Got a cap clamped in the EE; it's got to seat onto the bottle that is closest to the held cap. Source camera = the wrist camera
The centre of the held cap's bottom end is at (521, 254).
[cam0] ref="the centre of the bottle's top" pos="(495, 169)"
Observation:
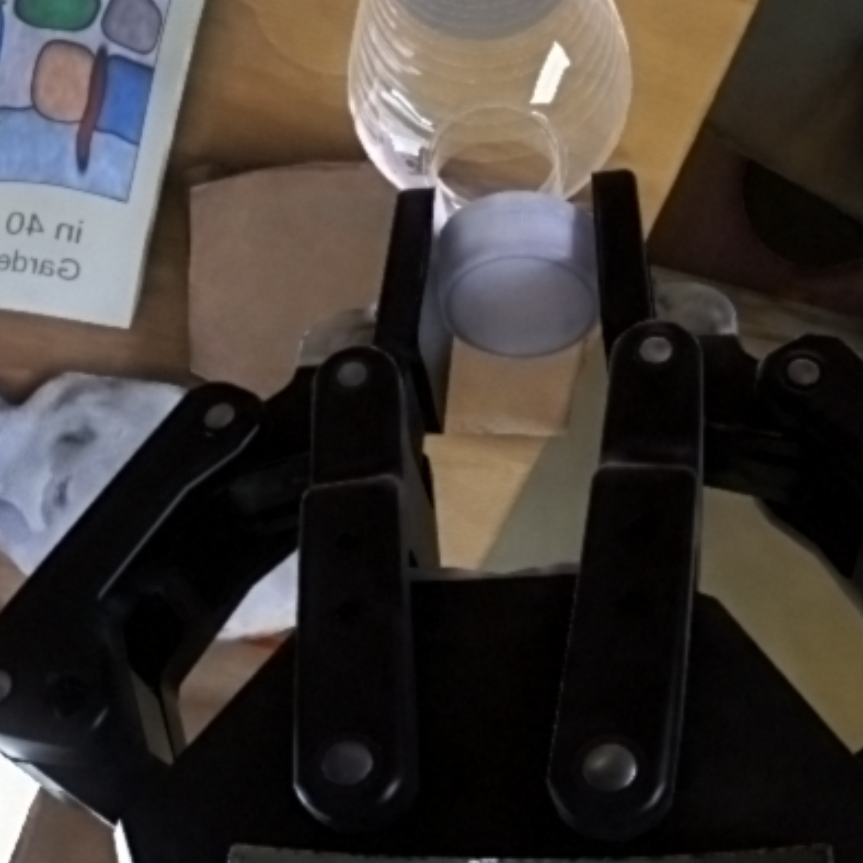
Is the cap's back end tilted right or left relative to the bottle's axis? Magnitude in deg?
Left, 4 degrees
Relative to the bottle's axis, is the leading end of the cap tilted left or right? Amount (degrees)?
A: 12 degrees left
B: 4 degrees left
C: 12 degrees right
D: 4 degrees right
D
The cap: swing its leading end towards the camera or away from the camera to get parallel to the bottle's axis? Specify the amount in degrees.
Away, 9 degrees
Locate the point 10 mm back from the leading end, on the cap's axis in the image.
(520, 299)
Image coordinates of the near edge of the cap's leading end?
(515, 189)
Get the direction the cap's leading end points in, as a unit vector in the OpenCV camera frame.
[0.03, -0.70, 0.71]
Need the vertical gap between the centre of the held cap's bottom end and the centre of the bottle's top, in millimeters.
29 mm
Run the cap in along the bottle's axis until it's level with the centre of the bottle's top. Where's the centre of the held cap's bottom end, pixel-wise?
(512, 164)
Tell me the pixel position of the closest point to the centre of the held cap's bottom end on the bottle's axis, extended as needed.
(501, 260)
